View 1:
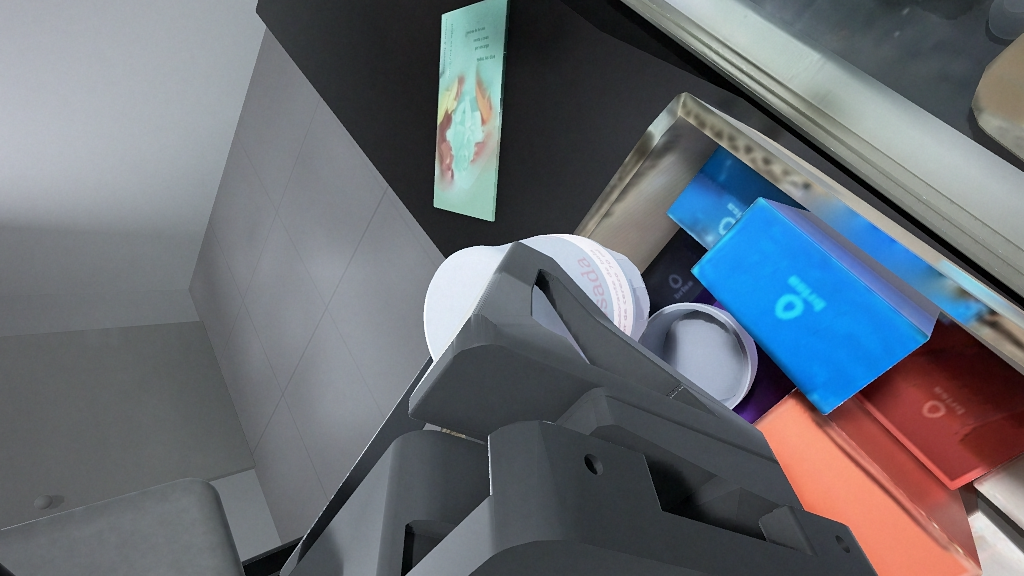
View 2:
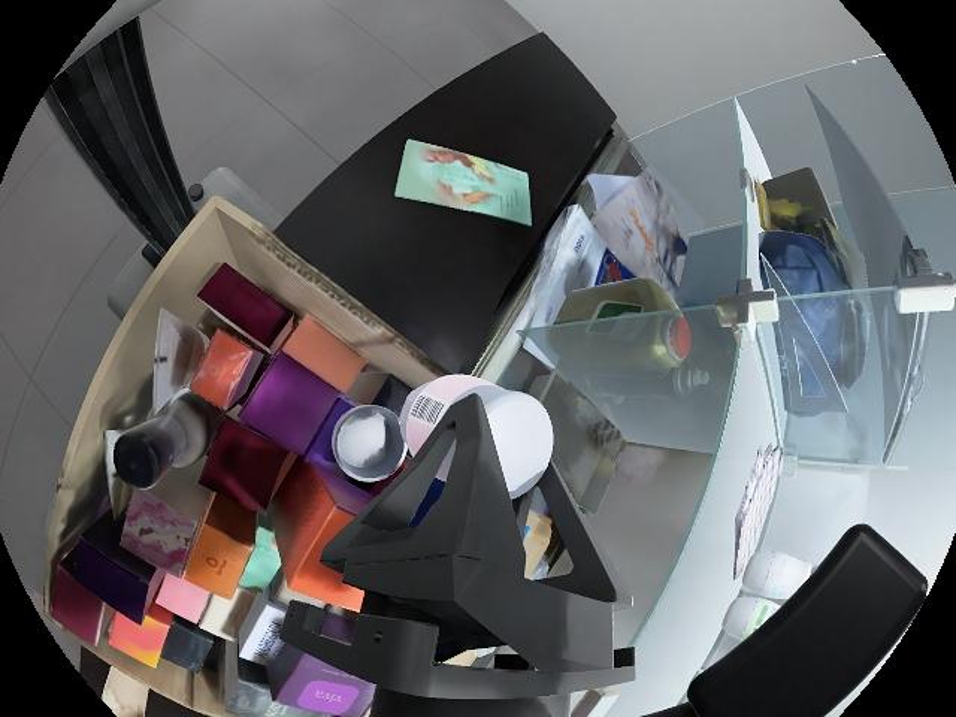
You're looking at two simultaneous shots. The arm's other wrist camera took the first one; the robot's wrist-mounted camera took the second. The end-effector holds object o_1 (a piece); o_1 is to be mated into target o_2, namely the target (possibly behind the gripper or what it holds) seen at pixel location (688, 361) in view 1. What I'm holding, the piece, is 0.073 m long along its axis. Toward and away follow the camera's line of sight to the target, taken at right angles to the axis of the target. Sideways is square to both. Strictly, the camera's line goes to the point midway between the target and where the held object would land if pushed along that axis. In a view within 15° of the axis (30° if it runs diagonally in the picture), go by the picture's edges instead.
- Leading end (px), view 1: (596, 303)
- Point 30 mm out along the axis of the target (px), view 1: (659, 372)
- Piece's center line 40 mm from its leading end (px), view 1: (537, 313)
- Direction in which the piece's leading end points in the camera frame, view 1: [0.63, -0.06, 0.78]
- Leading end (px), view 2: (436, 419)
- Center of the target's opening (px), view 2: (371, 444)
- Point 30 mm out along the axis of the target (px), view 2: (384, 454)
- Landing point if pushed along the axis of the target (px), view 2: (406, 410)
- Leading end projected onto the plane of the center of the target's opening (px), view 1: (651, 297)

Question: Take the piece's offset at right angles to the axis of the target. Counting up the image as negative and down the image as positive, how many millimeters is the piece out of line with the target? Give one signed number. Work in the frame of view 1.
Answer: -32.7 mm

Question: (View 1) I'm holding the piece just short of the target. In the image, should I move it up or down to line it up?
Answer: down

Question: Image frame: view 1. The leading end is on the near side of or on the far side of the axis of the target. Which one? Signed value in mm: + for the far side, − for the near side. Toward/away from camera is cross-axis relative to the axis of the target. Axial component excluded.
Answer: +9.2

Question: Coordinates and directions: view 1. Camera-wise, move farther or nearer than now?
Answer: Nearer

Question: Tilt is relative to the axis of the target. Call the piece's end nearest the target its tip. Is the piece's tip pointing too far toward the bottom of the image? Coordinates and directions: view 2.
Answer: No

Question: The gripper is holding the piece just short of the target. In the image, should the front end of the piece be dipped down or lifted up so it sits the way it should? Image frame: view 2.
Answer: down
